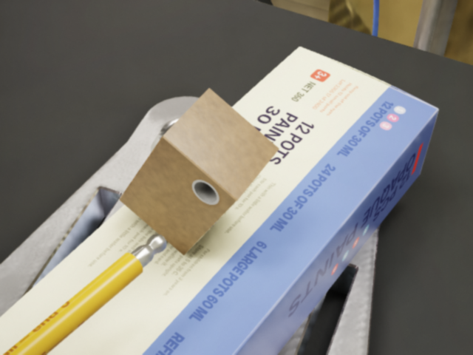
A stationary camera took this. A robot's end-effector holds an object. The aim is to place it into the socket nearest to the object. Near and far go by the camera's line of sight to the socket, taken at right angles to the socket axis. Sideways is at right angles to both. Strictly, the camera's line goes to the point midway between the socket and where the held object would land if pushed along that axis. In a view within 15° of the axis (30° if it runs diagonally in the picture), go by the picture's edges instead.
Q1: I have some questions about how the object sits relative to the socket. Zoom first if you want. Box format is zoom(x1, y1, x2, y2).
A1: zoom(70, 120, 250, 300)
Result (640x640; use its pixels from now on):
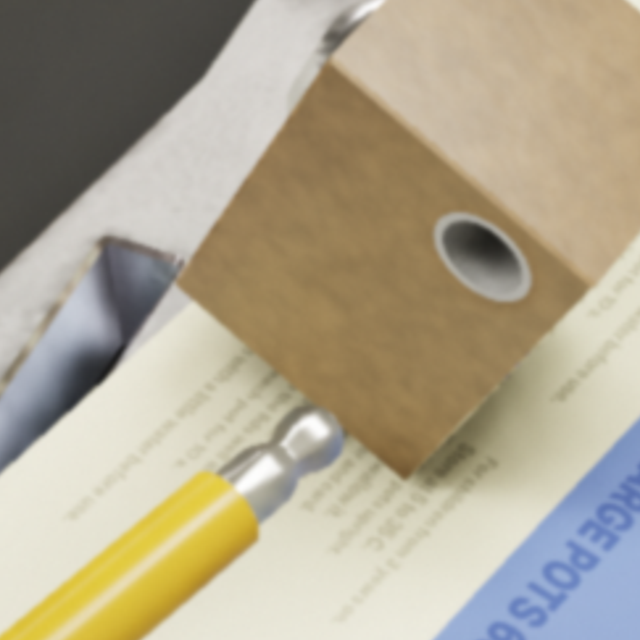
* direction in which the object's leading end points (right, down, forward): [0.66, -0.55, 0.52]
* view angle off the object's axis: 65.7°
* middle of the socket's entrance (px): [482, 257]
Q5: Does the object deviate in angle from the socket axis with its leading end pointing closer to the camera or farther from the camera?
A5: closer
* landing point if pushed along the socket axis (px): [474, 253]
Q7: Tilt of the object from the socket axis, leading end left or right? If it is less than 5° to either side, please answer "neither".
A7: right
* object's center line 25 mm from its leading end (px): [110, 604]
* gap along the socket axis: 23 mm
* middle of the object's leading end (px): [328, 422]
